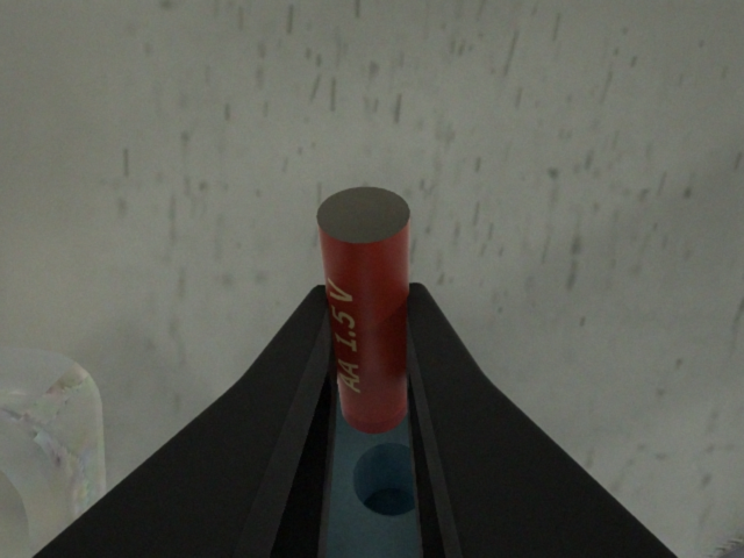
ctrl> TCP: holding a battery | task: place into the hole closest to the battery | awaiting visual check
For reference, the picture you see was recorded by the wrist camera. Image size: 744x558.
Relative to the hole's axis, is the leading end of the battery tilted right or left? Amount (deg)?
0 degrees
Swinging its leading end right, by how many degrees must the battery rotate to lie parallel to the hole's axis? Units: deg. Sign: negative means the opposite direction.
0
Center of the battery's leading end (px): (374, 407)
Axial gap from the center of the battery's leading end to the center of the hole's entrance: 23 mm
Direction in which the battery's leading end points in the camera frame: [0.04, 0.73, 0.69]
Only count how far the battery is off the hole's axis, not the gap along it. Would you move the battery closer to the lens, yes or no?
Yes
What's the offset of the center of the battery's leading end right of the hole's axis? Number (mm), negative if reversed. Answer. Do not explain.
-3
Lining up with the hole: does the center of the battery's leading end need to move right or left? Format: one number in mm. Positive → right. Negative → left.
3
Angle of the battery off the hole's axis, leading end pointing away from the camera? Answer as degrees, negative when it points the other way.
-1
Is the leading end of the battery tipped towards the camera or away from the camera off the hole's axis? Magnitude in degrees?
Towards, 1 degree
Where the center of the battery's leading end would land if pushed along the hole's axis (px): (377, 461)
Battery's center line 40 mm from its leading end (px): (366, 261)
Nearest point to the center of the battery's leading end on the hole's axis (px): (390, 424)
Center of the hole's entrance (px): (390, 477)
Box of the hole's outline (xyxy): [352, 442, 429, 515]
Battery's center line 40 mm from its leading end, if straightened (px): (367, 265)
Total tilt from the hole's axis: 1 degree
